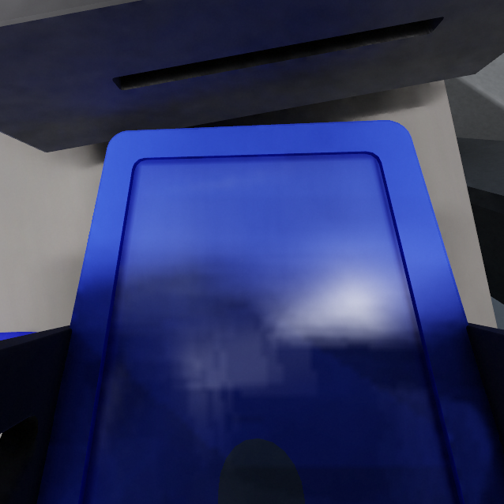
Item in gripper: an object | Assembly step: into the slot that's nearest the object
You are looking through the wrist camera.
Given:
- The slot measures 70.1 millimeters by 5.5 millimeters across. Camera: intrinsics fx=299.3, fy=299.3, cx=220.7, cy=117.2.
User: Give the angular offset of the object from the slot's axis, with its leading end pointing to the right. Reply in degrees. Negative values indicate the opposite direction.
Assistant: 9
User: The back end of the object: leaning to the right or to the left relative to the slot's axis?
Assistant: Left
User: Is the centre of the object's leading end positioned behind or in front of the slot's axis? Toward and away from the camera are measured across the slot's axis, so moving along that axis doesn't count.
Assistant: Behind
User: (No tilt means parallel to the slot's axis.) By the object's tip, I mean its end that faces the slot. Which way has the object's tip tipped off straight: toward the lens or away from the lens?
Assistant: Away from the lens, by 7°.
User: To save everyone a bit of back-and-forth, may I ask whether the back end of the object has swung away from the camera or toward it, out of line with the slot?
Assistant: Toward
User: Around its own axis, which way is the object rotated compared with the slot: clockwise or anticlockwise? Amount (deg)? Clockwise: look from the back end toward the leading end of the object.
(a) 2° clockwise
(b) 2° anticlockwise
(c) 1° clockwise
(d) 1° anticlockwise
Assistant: b
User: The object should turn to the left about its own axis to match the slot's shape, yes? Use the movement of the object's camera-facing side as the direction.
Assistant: No
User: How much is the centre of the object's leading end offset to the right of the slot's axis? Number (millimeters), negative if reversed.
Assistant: -9.7
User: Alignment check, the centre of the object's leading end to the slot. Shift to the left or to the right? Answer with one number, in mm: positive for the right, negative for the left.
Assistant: 9.7
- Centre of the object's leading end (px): (249, 128)
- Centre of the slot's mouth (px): (276, 55)
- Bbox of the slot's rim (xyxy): [110, 16, 445, 90]
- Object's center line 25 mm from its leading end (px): (253, 240)
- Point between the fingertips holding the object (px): (256, 358)
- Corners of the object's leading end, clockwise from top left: (114, 129), (401, 117), (393, 126), (121, 137)
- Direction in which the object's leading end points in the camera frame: [0.02, -0.88, 0.47]
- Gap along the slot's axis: 10.6 mm
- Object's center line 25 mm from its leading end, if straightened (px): (273, 239)
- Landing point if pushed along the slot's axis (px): (241, 89)
